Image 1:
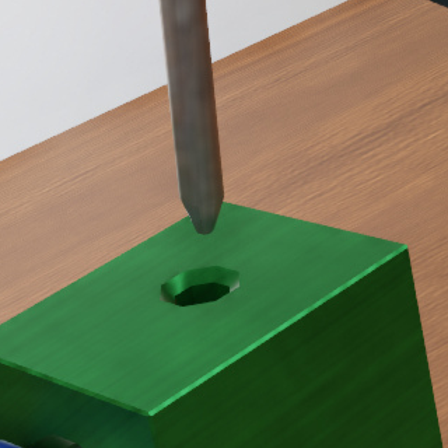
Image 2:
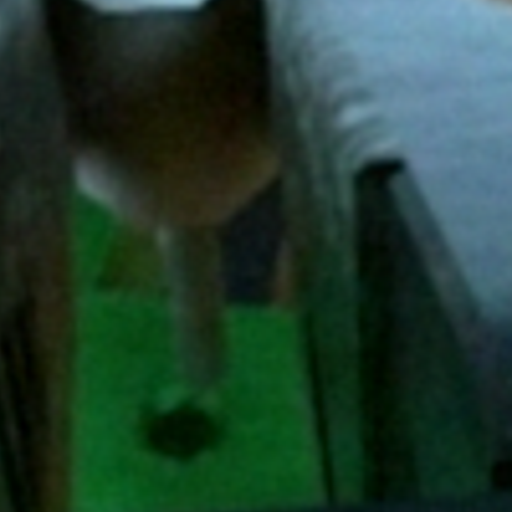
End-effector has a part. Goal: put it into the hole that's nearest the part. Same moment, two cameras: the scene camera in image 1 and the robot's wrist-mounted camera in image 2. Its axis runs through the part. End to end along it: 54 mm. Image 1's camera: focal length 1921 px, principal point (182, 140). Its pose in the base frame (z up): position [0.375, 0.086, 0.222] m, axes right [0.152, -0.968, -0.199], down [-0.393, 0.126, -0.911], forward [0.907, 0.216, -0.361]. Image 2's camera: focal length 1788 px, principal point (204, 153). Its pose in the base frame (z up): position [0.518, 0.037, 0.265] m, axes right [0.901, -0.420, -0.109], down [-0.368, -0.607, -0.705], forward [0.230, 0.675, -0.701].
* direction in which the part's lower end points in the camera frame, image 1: [0.09, 0.92, 0.39]
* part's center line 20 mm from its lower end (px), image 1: (186, 45)
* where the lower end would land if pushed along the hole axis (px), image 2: (214, 421)
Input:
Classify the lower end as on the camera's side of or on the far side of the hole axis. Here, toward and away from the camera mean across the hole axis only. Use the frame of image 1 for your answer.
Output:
far side
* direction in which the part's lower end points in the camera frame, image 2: [0.07, 0.63, 0.77]
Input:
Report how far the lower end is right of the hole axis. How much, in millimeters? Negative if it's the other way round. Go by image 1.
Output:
1.7
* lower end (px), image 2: (208, 389)
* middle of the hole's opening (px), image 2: (181, 424)
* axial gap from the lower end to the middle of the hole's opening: 4.5 mm
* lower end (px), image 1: (205, 232)
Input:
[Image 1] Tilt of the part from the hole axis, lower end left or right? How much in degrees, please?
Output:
left, 6°
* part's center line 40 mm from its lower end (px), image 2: (167, 76)
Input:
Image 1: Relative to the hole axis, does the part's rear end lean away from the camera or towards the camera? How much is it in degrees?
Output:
towards, 2°
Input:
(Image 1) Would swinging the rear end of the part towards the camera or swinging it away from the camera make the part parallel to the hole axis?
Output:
away
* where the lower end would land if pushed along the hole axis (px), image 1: (214, 272)
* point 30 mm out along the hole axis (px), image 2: (133, 185)
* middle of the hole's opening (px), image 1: (199, 285)
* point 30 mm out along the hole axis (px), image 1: (137, 4)
